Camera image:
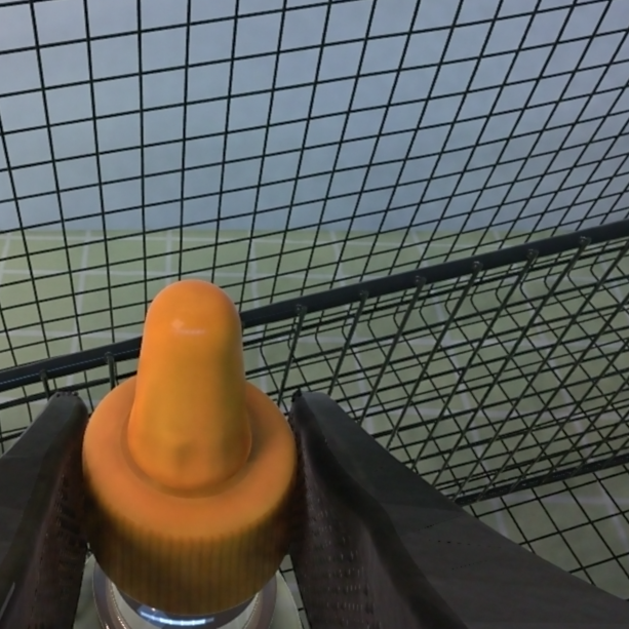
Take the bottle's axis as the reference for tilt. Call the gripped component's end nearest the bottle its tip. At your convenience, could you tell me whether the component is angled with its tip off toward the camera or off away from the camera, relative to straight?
Toward

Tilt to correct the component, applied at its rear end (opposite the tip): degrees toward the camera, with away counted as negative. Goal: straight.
13°

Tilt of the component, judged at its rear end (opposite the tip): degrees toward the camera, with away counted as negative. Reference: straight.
-13°

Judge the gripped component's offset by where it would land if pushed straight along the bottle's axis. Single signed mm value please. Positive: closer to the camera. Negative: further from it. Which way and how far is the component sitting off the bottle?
-2.7
